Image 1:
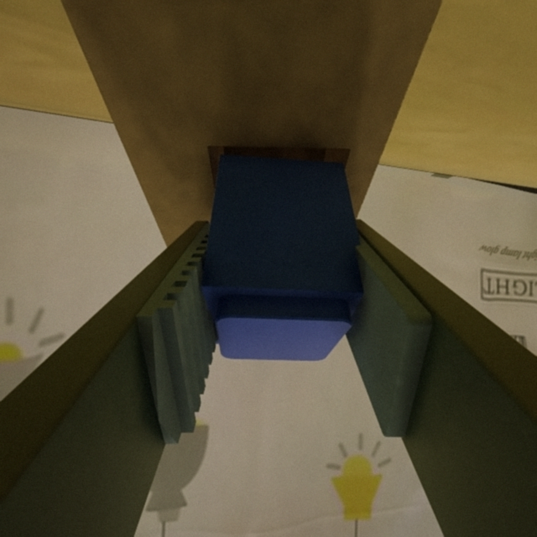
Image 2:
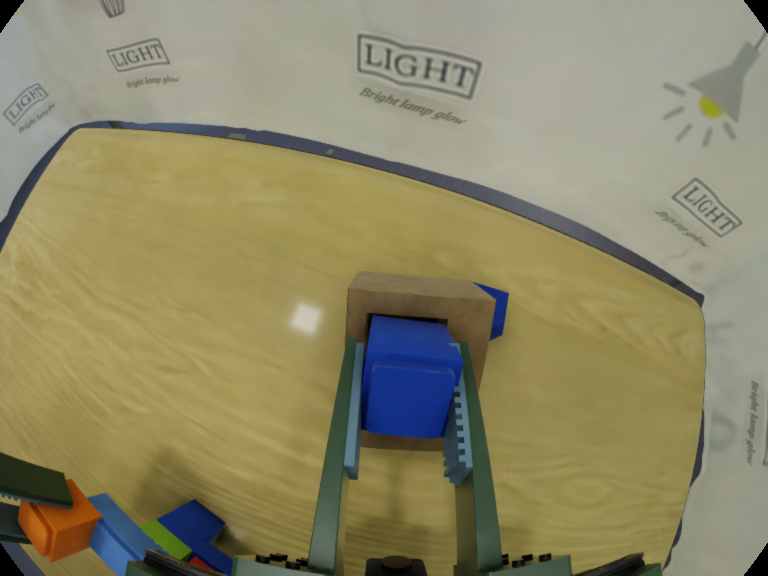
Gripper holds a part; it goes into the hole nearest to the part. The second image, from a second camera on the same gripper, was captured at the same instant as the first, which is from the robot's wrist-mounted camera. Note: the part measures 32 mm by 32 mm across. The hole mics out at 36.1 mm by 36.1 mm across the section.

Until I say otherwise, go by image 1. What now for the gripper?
Turn the part 3 degrees counterclockwise, as seen from its back end. Then guide it straight in.
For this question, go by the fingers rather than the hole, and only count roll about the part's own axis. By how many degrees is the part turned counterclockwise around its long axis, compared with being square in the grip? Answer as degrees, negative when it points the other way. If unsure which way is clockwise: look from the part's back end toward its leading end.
-5
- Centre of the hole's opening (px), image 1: (276, 200)
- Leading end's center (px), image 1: (276, 203)
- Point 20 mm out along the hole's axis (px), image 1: (277, 254)
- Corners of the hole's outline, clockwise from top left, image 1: (207, 145), (350, 148), (324, 238), (222, 237)
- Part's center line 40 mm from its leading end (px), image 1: (278, 329)
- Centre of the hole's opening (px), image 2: (403, 353)
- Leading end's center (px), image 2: (403, 353)
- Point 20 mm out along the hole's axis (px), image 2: (405, 374)
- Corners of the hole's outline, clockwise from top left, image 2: (366, 312), (448, 319), (437, 390), (361, 385)
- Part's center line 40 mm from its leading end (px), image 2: (408, 400)
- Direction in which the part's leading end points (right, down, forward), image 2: [0.01, -0.20, 0.98]
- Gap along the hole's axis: 0.0007 m
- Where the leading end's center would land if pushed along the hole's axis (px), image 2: (403, 352)
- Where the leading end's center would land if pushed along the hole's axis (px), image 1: (276, 201)
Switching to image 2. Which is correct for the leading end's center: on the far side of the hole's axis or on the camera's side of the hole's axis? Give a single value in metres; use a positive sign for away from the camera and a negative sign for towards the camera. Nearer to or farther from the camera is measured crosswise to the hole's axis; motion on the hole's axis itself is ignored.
-0.0006
